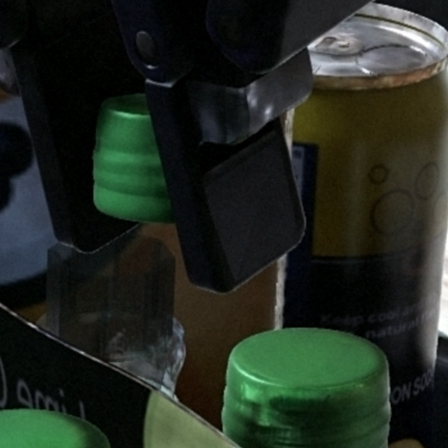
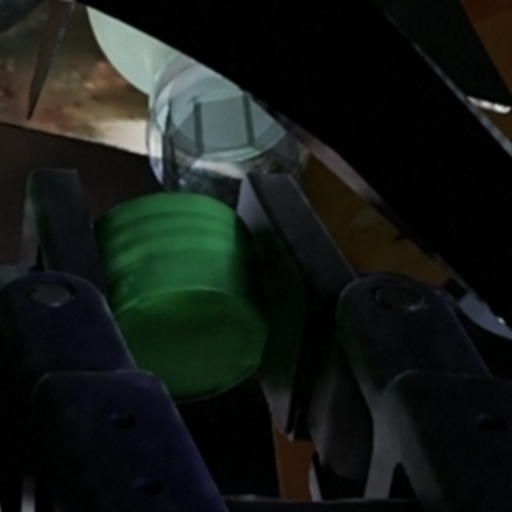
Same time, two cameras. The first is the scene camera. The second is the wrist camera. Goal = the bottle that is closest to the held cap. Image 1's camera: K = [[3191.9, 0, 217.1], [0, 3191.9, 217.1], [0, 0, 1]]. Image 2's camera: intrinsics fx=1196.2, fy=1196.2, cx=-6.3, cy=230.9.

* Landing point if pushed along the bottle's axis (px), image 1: (169, 267)
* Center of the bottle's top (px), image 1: (111, 253)
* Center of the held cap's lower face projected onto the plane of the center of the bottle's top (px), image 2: (160, 210)
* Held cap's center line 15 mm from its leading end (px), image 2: (176, 336)
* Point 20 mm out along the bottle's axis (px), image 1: (114, 140)
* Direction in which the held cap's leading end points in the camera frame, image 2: [-0.03, -0.72, 0.70]
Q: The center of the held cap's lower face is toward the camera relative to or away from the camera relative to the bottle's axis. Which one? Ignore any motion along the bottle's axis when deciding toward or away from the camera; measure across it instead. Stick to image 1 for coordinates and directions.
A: Toward
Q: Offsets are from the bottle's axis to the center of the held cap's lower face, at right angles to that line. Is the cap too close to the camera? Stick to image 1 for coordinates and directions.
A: Yes.
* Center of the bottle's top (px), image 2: (235, 199)
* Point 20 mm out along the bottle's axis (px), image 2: (244, 287)
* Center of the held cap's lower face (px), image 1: (171, 210)
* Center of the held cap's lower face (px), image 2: (161, 253)
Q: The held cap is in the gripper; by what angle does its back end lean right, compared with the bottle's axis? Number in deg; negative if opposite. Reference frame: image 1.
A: 0
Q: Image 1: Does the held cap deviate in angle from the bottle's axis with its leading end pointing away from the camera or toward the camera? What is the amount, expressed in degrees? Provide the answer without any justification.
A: Toward, 11 degrees
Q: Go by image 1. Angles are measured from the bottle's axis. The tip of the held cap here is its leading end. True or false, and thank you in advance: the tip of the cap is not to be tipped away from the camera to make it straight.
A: False
